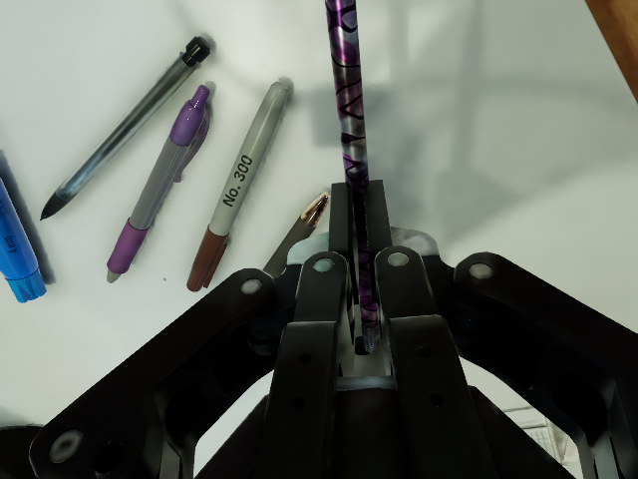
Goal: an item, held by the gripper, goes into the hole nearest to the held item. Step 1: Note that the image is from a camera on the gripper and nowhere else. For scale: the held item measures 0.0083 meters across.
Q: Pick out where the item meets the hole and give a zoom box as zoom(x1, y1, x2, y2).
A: zoom(320, 310, 420, 410)
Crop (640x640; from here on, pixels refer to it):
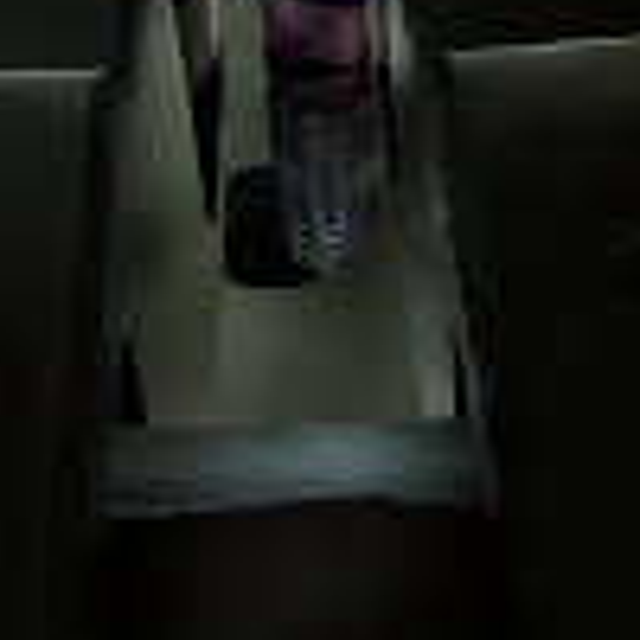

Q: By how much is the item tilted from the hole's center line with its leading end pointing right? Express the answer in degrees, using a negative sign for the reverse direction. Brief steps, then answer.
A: Leading end at (338, 238)
20 mm back along its center line: (321, 57)
If it were straight, that would be at (318, 42)
The difference has a component of 1.2 px right
At about 14.68 px/mm, that's 1.2 / 14.68 = 0.1 mm
Its tail end leans asin(0.1 / 20) = 0° that way
So: 0

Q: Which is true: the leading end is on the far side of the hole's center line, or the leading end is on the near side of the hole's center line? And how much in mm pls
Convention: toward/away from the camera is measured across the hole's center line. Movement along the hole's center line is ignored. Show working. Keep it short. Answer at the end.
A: Leading end at (338, 238), hole at (272, 225)
Gap along the axis ≈ 0.4 mm
Pushed straight in, it lands at (338, 241)
Its miss has a component of 21.2 px to the near side
Scale that way ≈ 10.71 px/mm
Offset = 21.2 / 10.71 = 2.0 mm
So: near side, 2.0 mm

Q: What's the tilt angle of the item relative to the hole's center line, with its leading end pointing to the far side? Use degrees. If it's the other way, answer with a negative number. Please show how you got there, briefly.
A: If it were straight, the item would be seen about 41° from end-on
It's seen about 37° from end-on
Its tail end leans 41 - 37 = 4° to the near side, so its leading end points to the far side
So: 4
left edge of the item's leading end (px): (281, 242)
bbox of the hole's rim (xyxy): [192, 164, 352, 289]
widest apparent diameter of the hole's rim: 161 px
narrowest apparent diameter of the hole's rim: 125 px
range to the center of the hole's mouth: 19.7 cm
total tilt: 4°
